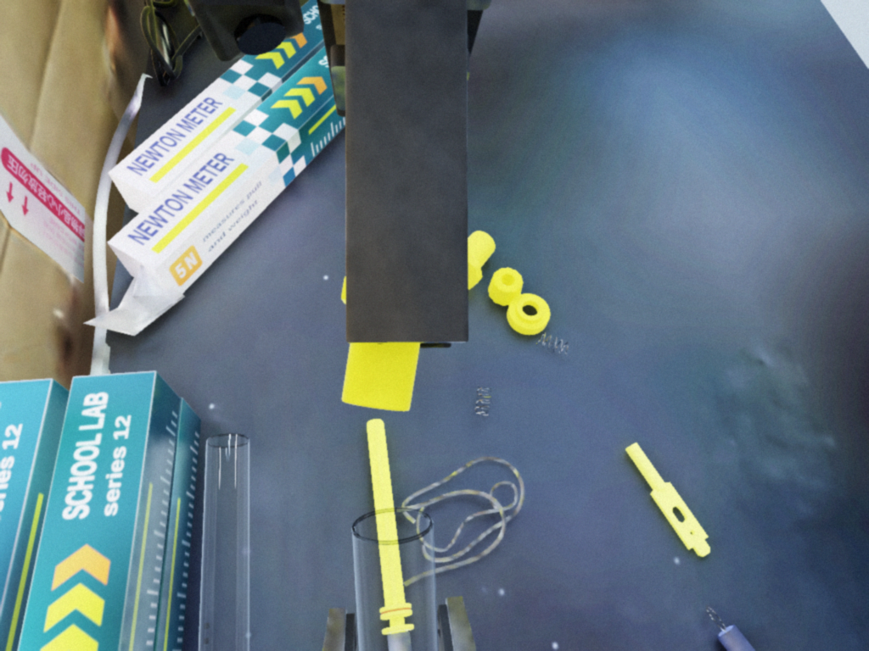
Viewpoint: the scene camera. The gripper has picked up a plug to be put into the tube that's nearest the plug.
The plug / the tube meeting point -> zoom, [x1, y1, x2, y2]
[220, 290, 510, 580]
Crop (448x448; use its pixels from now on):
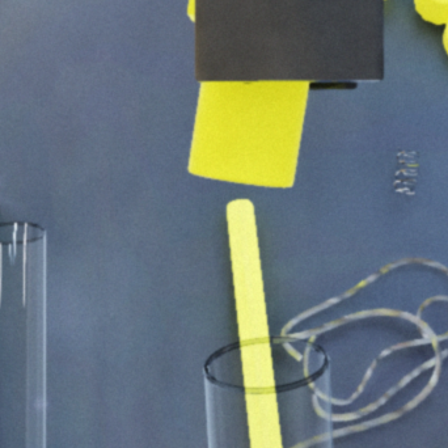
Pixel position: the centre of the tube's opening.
(266, 361)
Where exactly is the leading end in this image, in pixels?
(240, 179)
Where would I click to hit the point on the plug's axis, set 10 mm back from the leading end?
(250, 114)
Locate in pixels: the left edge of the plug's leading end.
(187, 172)
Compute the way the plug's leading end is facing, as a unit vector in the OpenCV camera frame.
[-0.15, 0.99, -0.09]
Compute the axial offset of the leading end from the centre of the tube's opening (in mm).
26.9 mm
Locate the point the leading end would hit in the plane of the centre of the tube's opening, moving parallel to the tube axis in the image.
(249, 352)
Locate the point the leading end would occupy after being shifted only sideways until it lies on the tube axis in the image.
(257, 184)
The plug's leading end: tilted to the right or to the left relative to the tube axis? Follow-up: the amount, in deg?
Left, 11.8°
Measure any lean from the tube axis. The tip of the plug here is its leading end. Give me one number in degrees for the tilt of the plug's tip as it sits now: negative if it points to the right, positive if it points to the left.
+11.8°
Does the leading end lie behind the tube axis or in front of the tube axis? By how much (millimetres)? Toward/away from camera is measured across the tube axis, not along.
Behind, 3.8 mm
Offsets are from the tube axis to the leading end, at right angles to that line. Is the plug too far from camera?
Yes
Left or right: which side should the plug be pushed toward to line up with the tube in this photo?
right
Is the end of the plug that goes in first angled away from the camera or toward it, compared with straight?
toward
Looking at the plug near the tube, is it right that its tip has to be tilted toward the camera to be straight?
No
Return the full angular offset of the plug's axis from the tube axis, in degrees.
14.7°
